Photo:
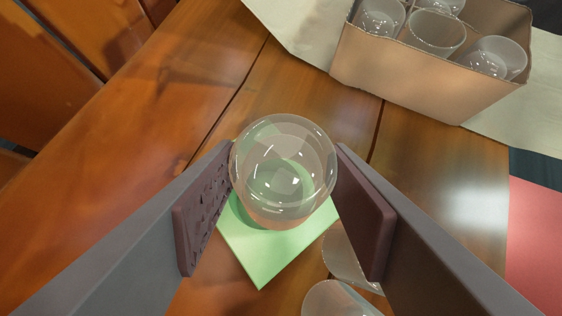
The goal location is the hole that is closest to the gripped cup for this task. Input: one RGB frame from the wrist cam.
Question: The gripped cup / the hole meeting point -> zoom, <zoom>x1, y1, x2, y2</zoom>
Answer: <zoom>140, 110, 340, 310</zoom>
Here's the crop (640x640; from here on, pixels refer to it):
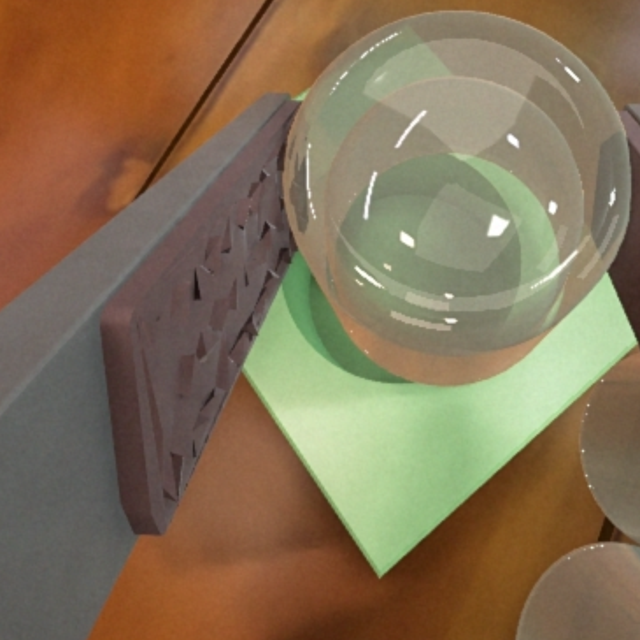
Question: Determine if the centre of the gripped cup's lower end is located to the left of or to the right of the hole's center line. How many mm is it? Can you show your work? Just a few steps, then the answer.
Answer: Lower end at [446, 260], hole at [401, 256]
Gap along the axis ≈ 3.6 mm
Pushed straight in, it lands at [446, 263]
Its miss has a component of 45.0 px right
Scale that way ≈ 4.72 px/mm
Offset = 45.0 / 4.72 = 9.5 mm
Answer: right, 9.5 mm
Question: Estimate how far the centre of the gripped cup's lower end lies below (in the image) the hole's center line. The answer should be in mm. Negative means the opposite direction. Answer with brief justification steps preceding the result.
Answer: Lower end at [446, 260], hole at [401, 256]
Gap along the axis ≈ 3.6 mm
Pushed straight in, it lands at [446, 263]
Its miss has a component of 6.8 px toward the bottom of the picture
Scale that way ≈ 4.68 px/mm
Offset = 6.8 / 4.68 = 1.5 mm
Answer: 1.5
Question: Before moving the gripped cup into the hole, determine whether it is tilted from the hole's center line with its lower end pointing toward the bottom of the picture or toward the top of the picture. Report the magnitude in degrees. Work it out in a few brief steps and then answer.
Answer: Lower end at [446, 260]
50 mm back along its center line: [455, 192]
If it were straight, that would be at [455, 181]
The difference has a component of 10.6 px toward the bottom of the picture
At about 6.91 px/mm, that's 10.6 / 6.91 = 1.5 mm
Its top leans asin(1.5 / 50) = 2° that way, so its lower end points toward the top of the picture
Answer: up, 2 degrees
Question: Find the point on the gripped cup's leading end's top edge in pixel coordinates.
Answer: [447, 147]
